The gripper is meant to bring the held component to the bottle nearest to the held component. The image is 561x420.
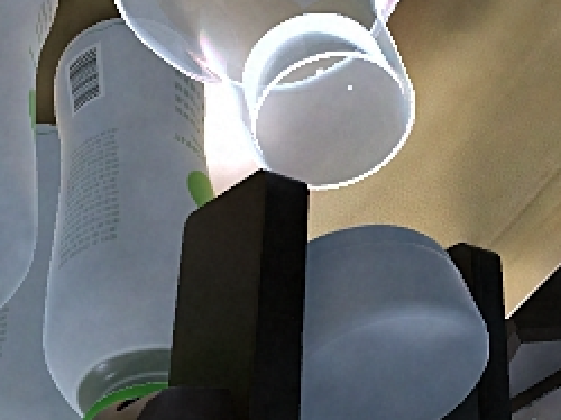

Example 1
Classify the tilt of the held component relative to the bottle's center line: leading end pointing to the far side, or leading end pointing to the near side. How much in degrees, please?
1.6° to the far side
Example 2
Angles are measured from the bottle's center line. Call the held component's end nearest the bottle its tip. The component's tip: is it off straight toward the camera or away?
Away, by 1.6°.
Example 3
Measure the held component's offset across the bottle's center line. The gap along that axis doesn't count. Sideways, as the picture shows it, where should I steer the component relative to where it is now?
Further right
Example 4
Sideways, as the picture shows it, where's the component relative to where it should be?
Too far left
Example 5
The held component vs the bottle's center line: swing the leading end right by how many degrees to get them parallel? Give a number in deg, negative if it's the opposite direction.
1.8
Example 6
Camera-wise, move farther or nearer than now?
Nearer
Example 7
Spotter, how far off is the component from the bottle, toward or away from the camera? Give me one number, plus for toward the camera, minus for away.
-18.4 mm
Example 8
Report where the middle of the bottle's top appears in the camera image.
[331, 121]
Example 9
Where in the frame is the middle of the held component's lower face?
[351, 305]
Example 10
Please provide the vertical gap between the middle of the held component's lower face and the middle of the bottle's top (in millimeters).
16.9
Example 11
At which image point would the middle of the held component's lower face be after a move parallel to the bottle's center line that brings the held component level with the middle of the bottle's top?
[323, 225]
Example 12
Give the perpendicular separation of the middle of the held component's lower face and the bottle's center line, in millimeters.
19.5
